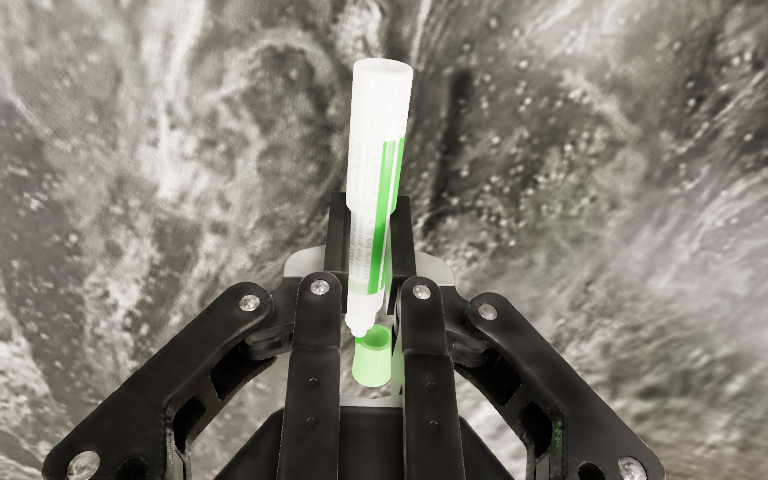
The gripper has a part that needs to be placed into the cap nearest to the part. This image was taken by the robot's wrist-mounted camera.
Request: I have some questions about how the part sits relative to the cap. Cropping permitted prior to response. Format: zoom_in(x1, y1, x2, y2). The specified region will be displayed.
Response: zoom_in(300, 270, 410, 380)
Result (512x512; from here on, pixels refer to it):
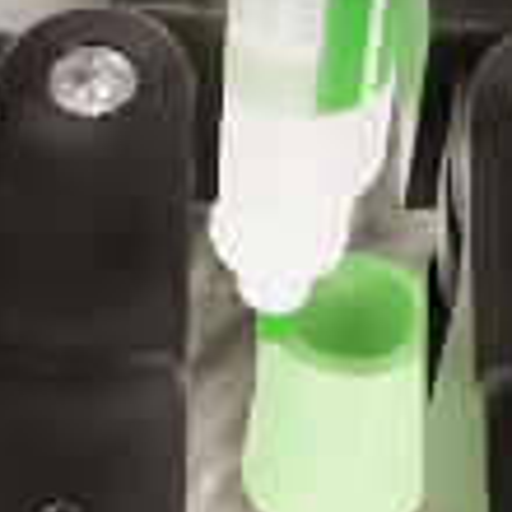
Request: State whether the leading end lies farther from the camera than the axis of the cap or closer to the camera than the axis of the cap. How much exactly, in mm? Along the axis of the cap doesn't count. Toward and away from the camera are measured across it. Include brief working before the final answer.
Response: Leading end at (271, 331), cap at (351, 311)
Gap along the axis ≈ 1.5 mm
Pushed straight in, it lands at (270, 342)
Its miss has a component of 38.9 px closer to the camera
Scale that way ≈ 7.51 px/mm
Offset = 38.9 / 7.51 = 5.2 mm
Answer: closer, 5.2 mm
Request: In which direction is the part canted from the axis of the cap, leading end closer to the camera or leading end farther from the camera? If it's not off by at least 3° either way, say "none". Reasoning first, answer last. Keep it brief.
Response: If it were straight, the part would be seen about 46° from end-on
It's seen about 41° from end-on
Its rear end leans 46 - 41 = 5° closer to the camera, so its leading end points farther from the camera
Answer: farther
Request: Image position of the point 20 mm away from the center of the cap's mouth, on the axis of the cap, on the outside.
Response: (368, 148)
